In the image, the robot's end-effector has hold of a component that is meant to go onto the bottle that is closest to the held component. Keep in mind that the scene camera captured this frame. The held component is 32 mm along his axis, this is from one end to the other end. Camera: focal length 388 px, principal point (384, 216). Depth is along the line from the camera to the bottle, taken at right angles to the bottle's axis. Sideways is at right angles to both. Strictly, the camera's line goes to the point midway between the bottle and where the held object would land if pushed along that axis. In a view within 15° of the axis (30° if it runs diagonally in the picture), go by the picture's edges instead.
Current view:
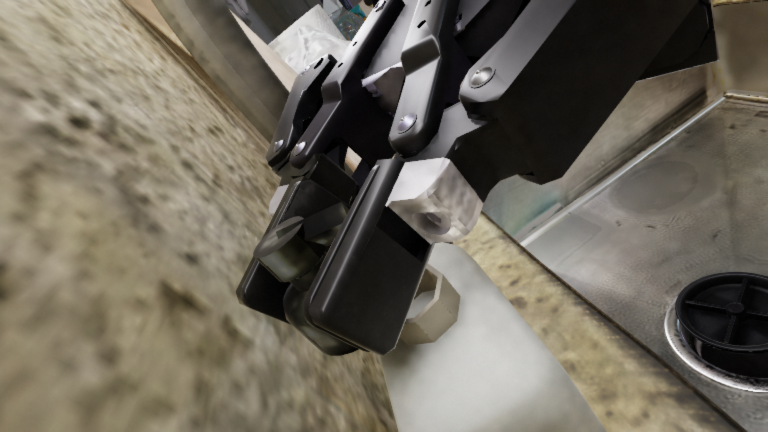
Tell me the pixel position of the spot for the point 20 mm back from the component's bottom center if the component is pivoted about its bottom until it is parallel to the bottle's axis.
(305, 268)
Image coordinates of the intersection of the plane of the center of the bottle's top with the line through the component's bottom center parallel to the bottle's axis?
(363, 323)
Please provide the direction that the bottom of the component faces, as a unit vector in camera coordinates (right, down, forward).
[0.56, 0.71, 0.43]
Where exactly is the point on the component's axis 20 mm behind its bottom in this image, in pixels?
(307, 266)
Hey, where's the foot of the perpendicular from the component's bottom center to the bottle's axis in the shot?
(403, 286)
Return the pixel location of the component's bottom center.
(356, 317)
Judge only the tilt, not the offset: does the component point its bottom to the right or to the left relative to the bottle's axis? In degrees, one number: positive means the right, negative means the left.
-1
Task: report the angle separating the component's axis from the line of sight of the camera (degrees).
56°
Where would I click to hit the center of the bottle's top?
(409, 293)
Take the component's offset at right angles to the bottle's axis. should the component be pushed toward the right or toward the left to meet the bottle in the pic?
toward the right
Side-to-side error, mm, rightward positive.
-13.8 mm
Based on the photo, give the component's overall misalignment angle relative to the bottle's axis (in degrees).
1°
